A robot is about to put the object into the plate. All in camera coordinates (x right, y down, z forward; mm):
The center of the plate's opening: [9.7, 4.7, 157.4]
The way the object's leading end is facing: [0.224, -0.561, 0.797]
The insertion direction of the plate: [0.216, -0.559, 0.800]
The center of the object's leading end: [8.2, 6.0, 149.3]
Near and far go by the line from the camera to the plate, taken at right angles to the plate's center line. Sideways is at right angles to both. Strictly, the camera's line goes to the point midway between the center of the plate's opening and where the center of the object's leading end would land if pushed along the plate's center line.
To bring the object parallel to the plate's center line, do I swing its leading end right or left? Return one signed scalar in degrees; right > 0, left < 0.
0

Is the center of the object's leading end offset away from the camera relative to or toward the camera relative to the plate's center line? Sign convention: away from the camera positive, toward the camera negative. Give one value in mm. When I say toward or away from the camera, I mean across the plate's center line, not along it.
-3.5

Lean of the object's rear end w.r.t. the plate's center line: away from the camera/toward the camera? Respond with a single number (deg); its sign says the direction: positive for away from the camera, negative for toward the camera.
0
